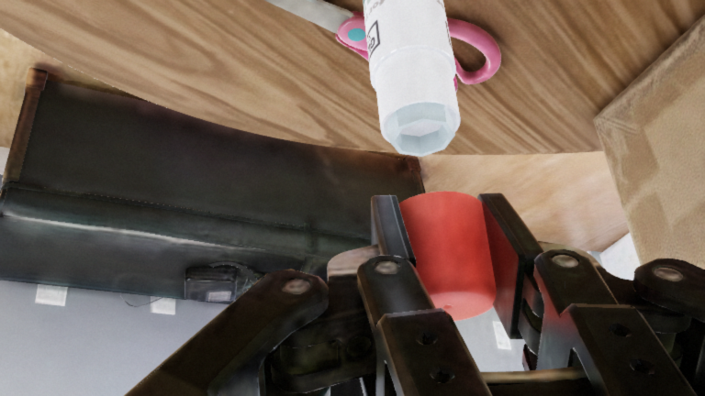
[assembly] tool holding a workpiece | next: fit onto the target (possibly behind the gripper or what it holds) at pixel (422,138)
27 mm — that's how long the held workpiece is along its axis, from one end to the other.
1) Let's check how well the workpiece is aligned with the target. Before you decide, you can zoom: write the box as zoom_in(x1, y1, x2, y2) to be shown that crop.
zoom_in(310, 70, 580, 340)
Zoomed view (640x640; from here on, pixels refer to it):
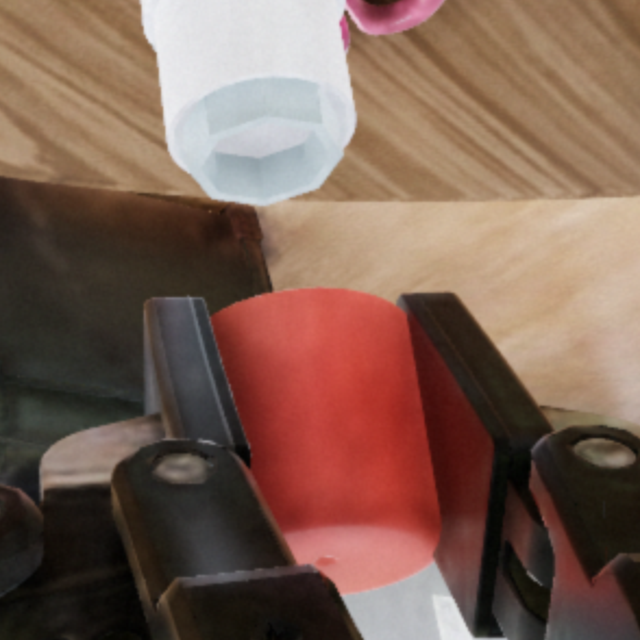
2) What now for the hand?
It's lined up and straight, so guide it straight on.
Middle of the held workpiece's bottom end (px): (297, 344)
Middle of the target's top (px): (265, 163)
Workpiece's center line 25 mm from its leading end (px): (324, 549)
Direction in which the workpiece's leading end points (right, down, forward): [-0.05, -0.87, 0.50]
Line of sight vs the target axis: 55°
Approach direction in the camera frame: [-0.06, -0.86, 0.50]
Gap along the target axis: 24.4 mm
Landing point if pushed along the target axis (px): (271, 171)
